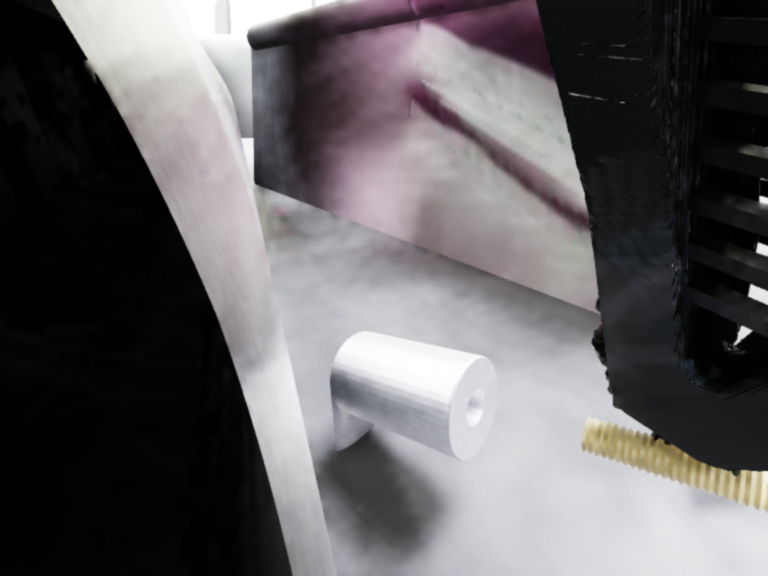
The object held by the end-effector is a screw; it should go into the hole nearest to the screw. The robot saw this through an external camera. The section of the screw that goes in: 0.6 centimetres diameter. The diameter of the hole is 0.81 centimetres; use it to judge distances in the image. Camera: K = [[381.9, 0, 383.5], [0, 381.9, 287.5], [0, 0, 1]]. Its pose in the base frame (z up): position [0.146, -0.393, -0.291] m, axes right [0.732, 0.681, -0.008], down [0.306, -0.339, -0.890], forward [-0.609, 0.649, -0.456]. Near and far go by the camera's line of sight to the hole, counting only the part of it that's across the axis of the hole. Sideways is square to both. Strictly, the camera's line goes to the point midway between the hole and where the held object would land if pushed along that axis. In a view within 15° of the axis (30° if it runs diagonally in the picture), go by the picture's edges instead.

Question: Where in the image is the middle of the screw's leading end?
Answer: (586, 433)

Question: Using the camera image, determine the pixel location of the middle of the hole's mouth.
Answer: (475, 407)

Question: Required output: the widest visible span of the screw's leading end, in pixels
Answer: 36 px

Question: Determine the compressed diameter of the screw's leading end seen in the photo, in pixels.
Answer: 8 px

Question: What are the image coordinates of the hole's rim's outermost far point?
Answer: (483, 409)

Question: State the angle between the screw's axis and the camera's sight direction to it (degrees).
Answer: 78 degrees

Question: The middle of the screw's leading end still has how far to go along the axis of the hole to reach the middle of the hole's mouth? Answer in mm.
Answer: 22.4 mm

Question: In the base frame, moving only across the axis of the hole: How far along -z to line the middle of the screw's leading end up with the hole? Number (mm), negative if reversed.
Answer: 4.1

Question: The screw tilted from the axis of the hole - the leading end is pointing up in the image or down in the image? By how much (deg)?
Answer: 0 degrees

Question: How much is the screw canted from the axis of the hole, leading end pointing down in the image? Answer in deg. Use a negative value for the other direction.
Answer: 0

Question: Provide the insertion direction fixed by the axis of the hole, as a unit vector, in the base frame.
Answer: [-0.97, -0.07, -0.22]

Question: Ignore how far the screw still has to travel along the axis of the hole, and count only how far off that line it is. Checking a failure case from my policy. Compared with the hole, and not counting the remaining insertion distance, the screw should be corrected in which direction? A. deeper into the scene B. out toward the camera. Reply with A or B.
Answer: A

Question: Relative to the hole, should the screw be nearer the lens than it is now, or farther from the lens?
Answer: Farther

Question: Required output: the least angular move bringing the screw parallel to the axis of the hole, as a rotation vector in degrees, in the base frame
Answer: [0, 1, 1]

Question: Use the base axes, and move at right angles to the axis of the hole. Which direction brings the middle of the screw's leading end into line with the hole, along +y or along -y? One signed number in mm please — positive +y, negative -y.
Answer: 2.8
